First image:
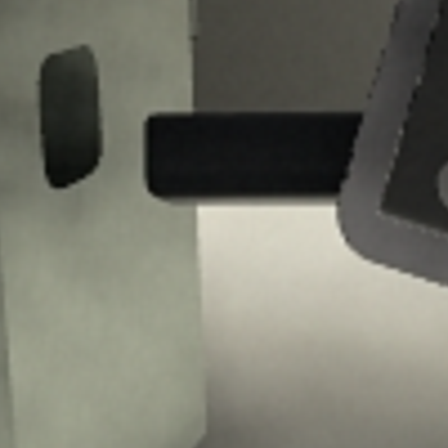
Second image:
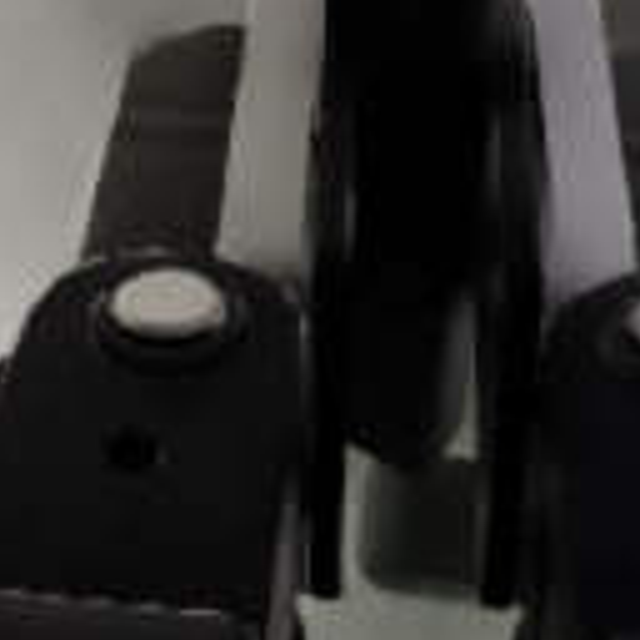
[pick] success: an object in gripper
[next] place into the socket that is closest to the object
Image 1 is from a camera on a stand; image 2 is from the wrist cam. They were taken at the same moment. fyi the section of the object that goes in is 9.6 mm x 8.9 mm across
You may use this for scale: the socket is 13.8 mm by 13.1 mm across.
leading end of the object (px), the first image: x=157, y=160
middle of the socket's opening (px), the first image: x=71, y=116
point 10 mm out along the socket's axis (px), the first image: x=174, y=121
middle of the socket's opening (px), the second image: x=447, y=526
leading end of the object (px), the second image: x=399, y=421
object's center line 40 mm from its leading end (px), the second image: x=418, y=85
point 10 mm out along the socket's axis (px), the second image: x=457, y=458
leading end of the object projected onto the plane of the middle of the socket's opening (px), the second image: x=395, y=465
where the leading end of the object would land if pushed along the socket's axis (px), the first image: x=94, y=157
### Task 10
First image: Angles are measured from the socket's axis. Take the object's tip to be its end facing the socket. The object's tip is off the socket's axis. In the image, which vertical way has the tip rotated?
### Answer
Down
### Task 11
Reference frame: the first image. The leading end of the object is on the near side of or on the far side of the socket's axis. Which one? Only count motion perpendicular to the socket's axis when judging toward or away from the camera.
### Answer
far side
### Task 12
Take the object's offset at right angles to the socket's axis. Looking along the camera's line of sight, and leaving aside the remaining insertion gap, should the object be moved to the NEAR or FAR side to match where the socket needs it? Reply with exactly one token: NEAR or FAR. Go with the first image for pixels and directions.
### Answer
NEAR
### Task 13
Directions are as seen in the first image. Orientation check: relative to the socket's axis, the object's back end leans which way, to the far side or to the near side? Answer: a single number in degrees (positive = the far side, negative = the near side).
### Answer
0
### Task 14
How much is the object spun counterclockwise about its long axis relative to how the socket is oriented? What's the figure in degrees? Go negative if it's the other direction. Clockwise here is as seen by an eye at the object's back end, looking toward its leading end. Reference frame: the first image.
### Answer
-21
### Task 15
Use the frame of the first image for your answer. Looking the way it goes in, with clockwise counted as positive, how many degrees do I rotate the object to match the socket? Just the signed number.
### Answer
-21
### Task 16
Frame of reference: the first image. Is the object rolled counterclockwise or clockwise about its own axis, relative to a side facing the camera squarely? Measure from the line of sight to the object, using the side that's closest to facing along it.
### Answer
clockwise
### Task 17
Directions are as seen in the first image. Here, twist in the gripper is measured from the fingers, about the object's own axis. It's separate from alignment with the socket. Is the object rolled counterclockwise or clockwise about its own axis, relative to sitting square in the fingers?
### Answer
clockwise
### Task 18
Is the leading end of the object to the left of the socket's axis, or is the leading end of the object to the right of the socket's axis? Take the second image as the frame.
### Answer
left
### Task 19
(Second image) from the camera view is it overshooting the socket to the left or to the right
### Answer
to the left
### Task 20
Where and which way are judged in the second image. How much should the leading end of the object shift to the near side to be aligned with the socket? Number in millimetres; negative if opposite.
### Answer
5.1
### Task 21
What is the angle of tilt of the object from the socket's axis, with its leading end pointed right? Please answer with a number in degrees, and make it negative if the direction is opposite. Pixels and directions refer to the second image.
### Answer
1
